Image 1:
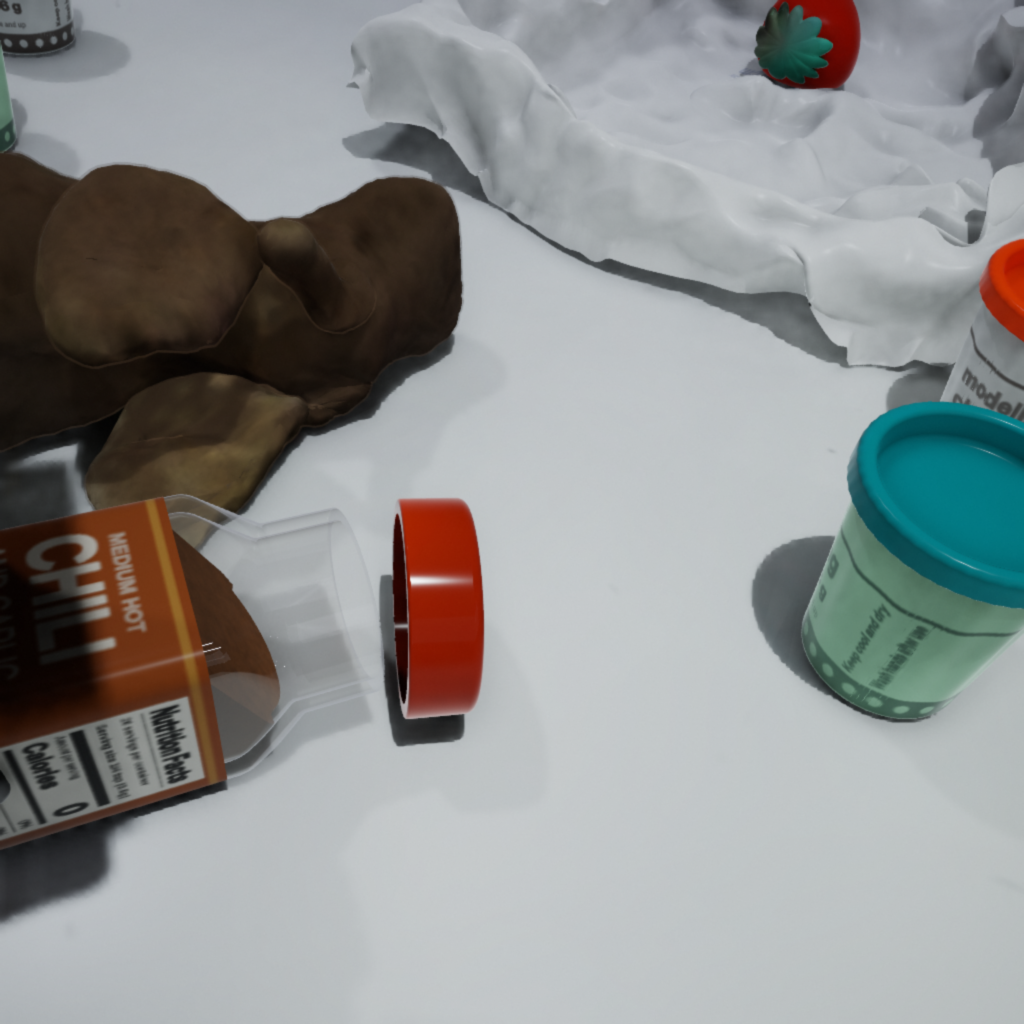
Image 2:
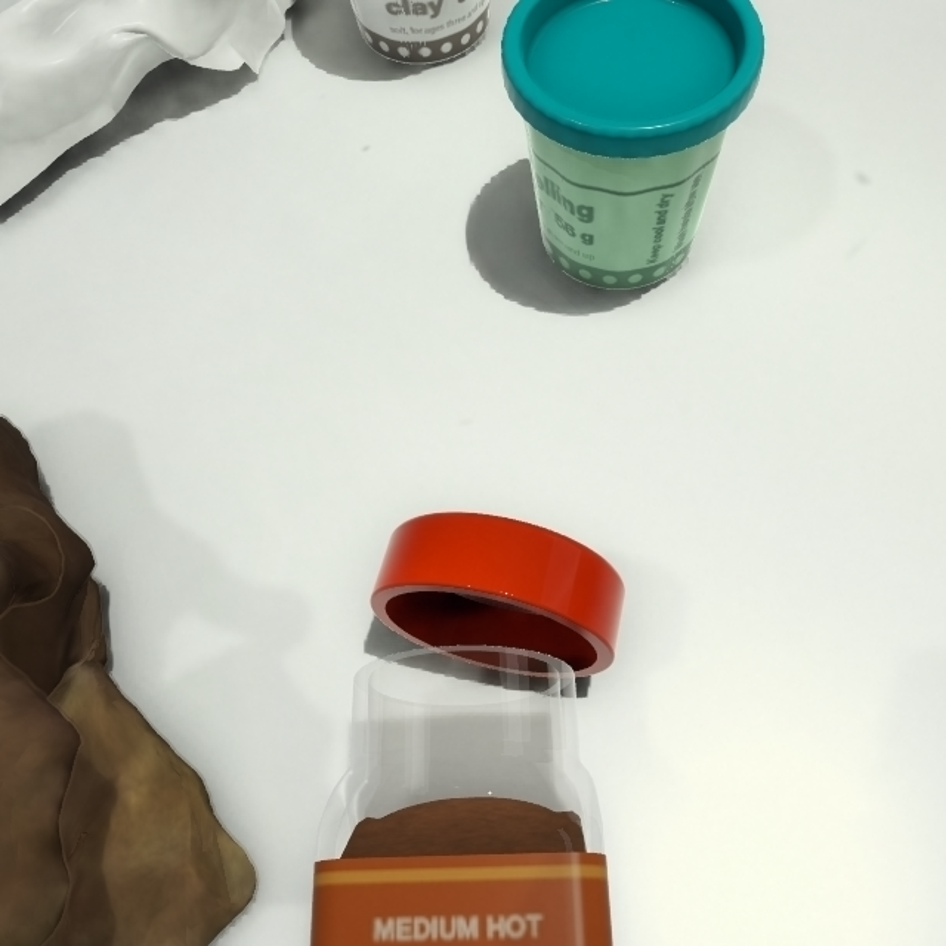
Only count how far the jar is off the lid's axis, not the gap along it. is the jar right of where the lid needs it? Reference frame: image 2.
no

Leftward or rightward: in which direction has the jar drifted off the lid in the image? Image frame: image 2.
Leftward

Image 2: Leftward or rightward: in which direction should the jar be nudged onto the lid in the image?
Rightward

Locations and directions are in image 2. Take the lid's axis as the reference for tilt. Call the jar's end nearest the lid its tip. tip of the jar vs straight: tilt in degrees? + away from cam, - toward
+3°

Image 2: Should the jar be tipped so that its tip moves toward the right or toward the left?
Its tip should move toward the right.

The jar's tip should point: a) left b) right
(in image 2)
b

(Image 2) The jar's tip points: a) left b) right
a
